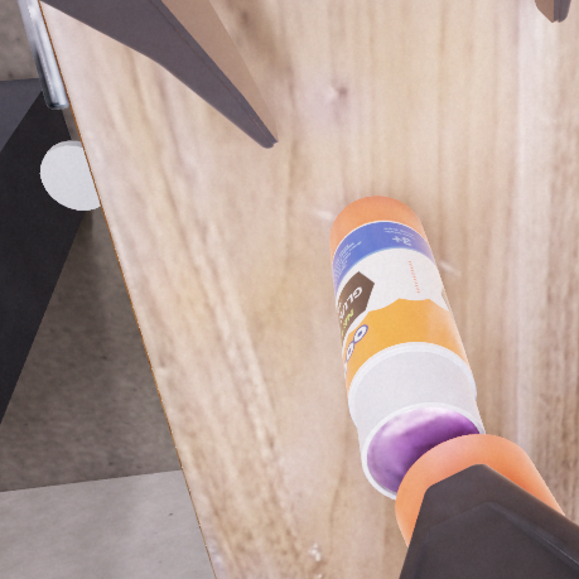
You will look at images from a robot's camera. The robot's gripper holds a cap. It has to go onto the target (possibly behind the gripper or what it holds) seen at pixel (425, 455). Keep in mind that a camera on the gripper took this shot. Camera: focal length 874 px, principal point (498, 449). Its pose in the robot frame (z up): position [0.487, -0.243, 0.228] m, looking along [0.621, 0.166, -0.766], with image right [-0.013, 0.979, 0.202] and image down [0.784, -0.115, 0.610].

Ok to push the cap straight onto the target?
Not yet. Tilt the cap's tail end 7.3° to the left and 4.6° away from the viewer, pivoting on its leading end. Shift the cap 6 mm to the left and 2 mm toward the viewer. Then push it straight on.
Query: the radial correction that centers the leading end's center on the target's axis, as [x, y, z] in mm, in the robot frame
[-1.3, -6.0, 0.0]
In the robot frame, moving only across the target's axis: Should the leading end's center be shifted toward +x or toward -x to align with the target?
-x
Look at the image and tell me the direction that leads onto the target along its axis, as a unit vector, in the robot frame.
[0.00, 0.00, -1.00]
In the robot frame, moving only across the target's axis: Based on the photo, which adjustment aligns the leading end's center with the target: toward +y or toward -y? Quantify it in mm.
-y, 6 mm
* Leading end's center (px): (467, 497)
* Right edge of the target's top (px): (488, 440)
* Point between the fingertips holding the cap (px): (510, 516)
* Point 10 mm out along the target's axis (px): (433, 489)
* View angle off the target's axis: 39.2°
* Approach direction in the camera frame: [-0.20, -0.61, 0.77]
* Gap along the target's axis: 12 mm
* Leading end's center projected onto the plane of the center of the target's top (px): (456, 457)
